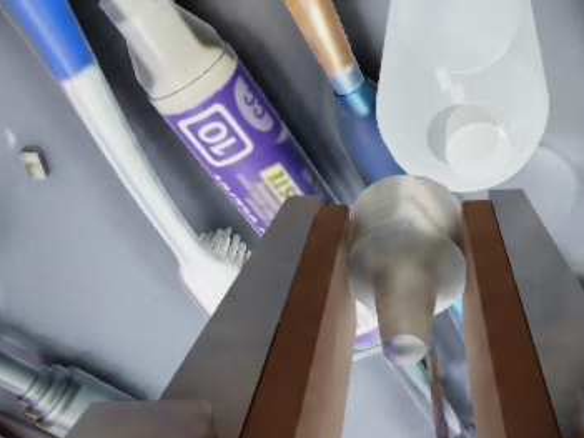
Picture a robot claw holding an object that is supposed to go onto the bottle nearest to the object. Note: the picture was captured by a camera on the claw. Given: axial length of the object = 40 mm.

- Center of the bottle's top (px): (479, 152)
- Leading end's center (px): (407, 223)
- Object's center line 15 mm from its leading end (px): (405, 314)
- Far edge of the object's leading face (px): (410, 267)
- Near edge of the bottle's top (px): (479, 122)
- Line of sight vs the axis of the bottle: 32.3°
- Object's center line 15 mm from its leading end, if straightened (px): (403, 317)
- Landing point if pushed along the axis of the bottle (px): (413, 104)
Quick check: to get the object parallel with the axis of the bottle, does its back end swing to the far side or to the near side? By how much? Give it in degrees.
1.3° to the far side
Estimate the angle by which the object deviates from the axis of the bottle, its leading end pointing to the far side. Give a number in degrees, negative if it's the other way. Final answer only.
1.3
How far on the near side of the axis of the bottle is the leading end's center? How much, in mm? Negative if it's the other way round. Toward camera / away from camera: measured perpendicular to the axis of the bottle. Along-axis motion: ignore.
8
